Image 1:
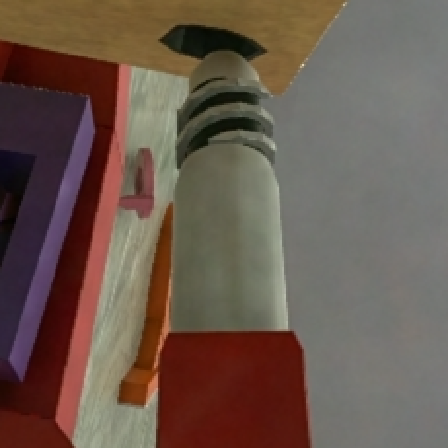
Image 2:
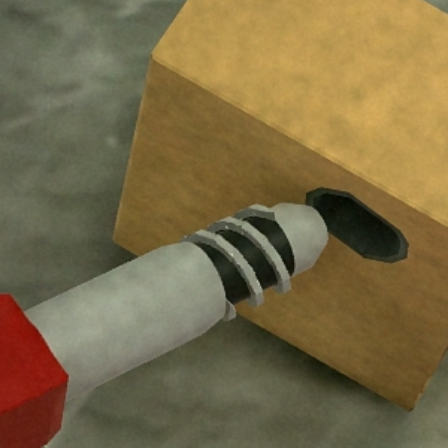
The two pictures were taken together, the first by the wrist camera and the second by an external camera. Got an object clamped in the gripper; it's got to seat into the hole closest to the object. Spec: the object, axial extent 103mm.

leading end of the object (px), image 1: (223, 64)
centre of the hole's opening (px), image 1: (212, 45)
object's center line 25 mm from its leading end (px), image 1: (226, 193)
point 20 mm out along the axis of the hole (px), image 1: (188, 165)
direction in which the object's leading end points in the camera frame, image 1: [-0.02, -0.69, 0.72]
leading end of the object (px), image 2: (316, 225)
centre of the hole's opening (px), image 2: (356, 225)
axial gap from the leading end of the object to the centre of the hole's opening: 4.3 mm
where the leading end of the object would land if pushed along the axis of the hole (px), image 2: (329, 203)
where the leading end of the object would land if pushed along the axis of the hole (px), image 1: (228, 38)
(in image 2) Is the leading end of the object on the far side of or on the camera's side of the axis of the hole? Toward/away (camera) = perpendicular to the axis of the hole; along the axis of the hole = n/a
camera's side
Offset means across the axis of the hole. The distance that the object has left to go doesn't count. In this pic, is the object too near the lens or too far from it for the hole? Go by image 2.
Too near
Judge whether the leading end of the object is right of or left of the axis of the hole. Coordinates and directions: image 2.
left
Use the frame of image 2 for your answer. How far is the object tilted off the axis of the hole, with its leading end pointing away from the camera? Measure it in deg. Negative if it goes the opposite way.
+6
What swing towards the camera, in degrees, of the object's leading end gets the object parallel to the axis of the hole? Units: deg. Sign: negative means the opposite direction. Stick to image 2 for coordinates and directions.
+6
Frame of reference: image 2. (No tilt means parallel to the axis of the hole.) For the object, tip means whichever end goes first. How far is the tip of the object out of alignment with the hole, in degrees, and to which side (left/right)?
29 degrees, right
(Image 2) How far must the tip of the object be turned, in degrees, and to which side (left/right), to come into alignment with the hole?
29 degrees, left
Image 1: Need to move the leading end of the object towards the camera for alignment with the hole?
no
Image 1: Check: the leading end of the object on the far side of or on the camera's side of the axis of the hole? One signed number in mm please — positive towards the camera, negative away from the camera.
+5.1
